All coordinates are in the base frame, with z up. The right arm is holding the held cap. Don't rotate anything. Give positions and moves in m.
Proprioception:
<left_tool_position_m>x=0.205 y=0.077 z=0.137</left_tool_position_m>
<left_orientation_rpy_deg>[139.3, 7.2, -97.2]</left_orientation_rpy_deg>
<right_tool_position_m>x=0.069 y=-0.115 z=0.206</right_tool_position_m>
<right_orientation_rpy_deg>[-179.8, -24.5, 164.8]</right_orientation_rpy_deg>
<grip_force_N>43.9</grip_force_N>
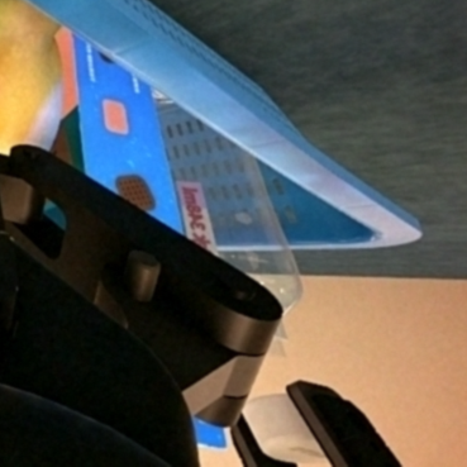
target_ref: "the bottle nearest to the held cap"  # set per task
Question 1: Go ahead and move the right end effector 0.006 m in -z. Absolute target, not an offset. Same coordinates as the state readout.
x=0.069 y=-0.115 z=0.200
